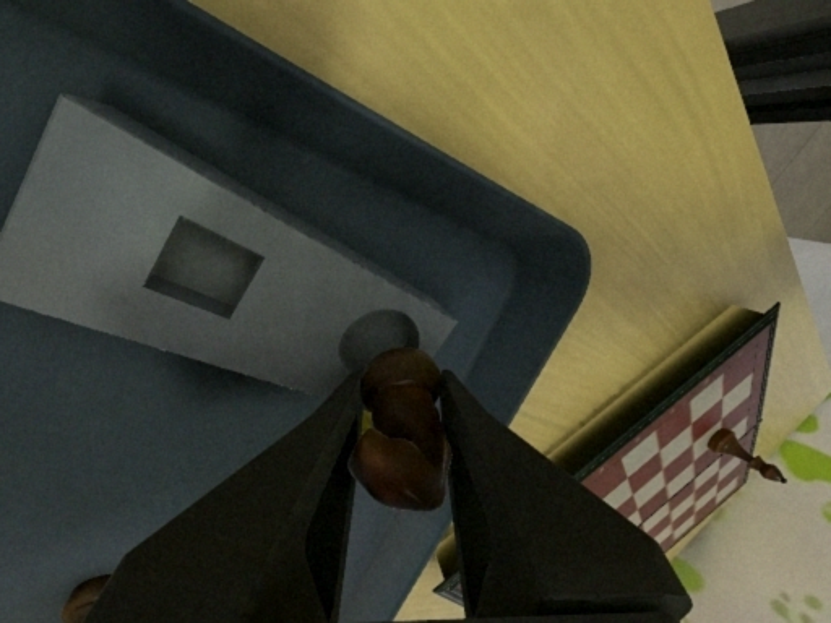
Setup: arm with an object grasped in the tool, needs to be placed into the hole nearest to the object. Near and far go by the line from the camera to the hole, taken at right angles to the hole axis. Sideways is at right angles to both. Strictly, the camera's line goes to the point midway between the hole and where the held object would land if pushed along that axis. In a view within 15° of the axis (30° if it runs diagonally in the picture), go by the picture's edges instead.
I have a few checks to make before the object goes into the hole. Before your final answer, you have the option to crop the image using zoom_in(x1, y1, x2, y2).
zoom_in(250, 270, 550, 570)
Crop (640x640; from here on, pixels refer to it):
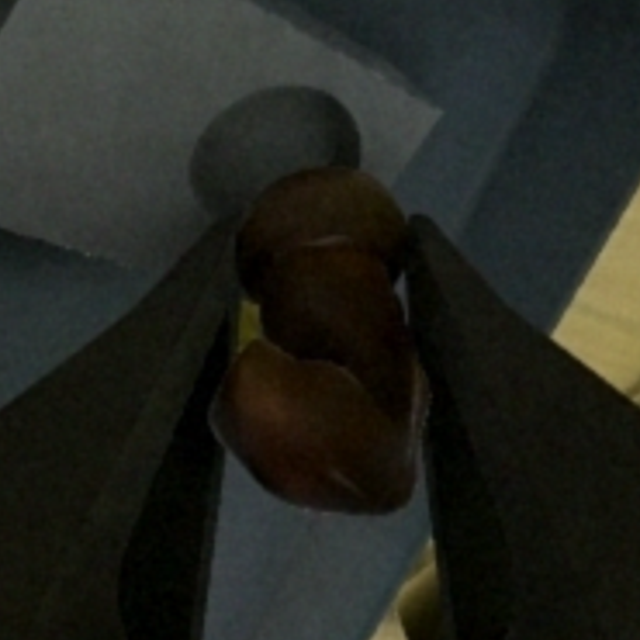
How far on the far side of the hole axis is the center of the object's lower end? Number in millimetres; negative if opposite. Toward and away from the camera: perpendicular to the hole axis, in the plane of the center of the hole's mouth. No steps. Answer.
8.4
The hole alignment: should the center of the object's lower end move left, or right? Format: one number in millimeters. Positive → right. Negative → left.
-0.5
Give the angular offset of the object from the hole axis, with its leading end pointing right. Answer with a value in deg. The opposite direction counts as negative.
13
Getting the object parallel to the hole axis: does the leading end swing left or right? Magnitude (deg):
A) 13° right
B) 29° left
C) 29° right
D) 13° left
D
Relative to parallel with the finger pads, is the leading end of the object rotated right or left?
Left
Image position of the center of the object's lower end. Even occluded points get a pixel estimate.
[319, 231]
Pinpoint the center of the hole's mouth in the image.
[278, 166]
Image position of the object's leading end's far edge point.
[349, 283]
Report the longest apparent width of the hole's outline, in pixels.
181
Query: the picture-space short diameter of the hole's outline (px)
146
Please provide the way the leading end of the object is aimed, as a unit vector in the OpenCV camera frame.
[-0.16, -0.50, 0.85]
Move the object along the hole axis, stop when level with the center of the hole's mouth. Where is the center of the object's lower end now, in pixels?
[300, 197]
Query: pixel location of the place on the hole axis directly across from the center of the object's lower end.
[297, 198]
